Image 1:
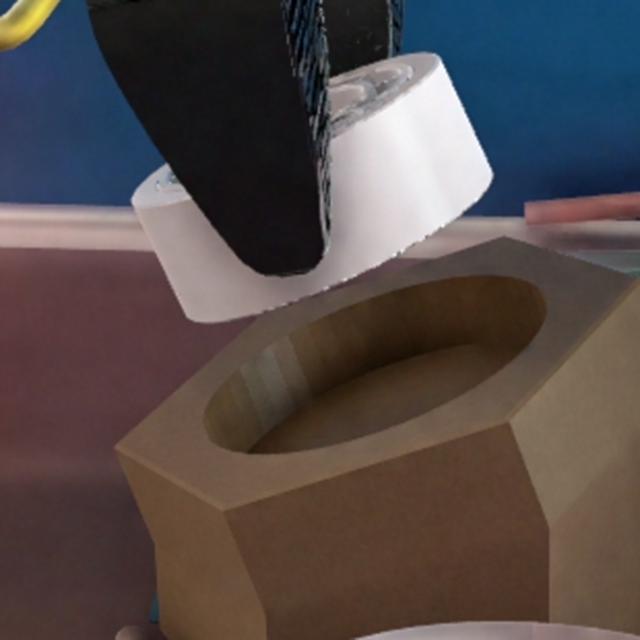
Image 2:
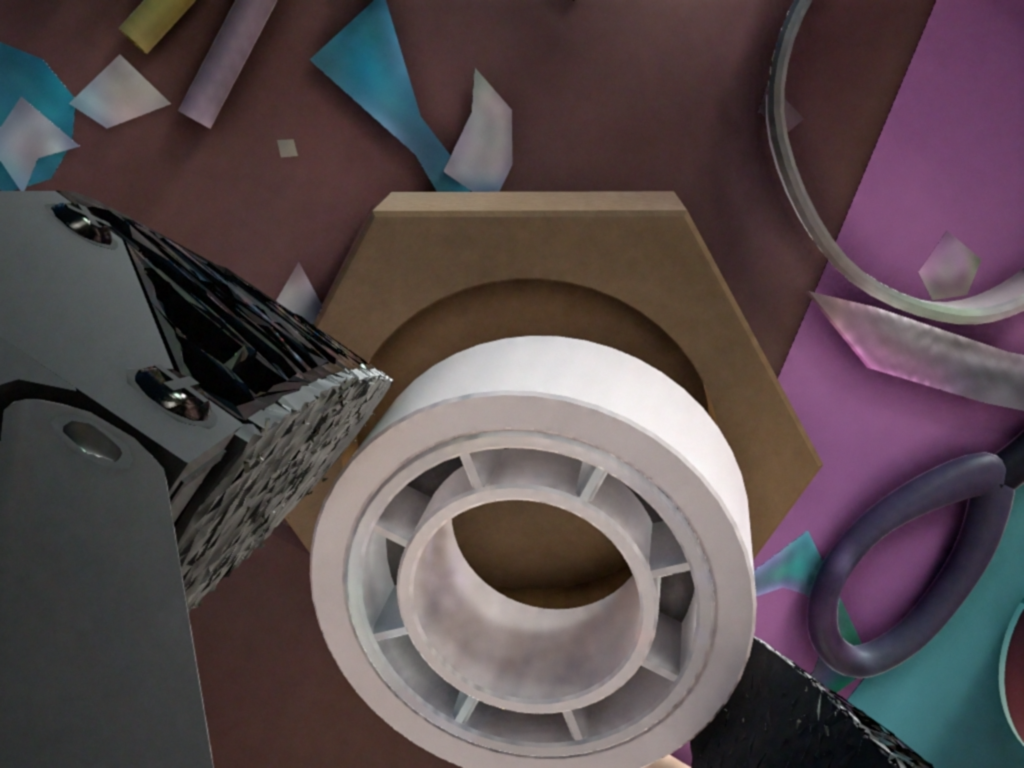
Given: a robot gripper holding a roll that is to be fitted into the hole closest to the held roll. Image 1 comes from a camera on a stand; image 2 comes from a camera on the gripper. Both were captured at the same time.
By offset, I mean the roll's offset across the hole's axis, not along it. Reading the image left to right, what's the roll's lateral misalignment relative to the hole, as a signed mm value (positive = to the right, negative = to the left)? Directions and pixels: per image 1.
+1.7 mm
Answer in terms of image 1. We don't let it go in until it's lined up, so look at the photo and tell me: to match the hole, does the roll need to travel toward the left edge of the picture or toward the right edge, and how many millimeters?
Toward the left edge, 1.7 mm
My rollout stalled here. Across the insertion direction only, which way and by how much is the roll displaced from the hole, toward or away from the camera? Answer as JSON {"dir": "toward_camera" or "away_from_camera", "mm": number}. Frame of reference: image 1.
{"dir": "toward_camera", "mm": 2.8}
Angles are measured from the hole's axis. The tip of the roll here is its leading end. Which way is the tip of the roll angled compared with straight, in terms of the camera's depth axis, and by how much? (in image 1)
Toward the camera, 6°
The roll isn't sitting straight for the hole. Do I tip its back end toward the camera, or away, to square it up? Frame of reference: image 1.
Toward
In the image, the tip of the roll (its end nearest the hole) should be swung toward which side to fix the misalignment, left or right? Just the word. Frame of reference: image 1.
left
